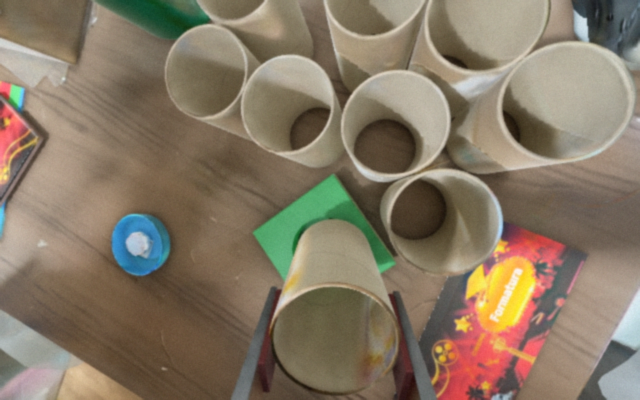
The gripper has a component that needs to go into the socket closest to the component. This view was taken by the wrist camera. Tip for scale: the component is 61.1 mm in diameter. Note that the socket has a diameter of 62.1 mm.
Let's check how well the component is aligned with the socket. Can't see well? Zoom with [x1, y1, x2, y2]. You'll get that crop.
[220, 140, 440, 360]
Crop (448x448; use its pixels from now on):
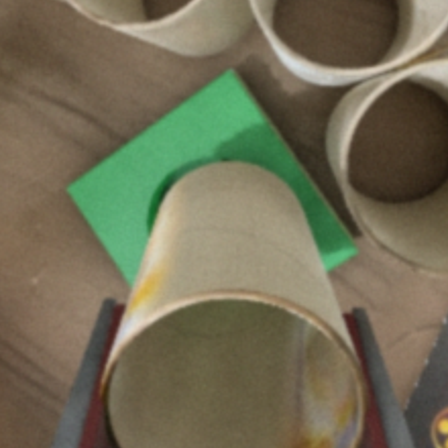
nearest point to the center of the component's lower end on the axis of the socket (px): x=204, y=238

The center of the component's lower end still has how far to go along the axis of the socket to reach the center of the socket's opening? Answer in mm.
Can't tell exactly at this size: about 14 to 38 mm. A closer look would settle it.

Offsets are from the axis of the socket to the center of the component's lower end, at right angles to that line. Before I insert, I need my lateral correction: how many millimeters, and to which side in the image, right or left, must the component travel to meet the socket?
10.9 mm, left

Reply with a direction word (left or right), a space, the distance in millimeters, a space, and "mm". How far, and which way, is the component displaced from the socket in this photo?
right 10.9 mm
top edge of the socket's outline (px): x=213, y=157
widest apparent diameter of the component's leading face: 150 px
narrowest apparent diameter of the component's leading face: 139 px
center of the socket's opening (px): x=213, y=225
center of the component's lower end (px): x=230, y=233

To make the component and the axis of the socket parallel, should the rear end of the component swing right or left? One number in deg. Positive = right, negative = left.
-8.2

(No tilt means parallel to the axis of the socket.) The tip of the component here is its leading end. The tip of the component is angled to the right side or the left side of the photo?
It is angled to the left side.

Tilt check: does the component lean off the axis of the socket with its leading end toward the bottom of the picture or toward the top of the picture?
up

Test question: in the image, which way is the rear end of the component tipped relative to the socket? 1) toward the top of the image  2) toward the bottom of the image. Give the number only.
2
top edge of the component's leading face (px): x=231, y=161
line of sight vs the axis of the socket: 16.8°
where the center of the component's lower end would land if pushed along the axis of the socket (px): x=237, y=221
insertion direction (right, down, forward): [0.19, -0.04, 0.98]
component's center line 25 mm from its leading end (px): x=231, y=262
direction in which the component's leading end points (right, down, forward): [0.05, -0.22, 0.98]
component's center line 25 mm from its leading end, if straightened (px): x=221, y=250
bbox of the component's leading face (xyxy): [156, 161, 306, 301]

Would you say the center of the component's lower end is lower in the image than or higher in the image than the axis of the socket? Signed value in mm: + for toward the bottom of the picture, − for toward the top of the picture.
-2.5
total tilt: 13.1°
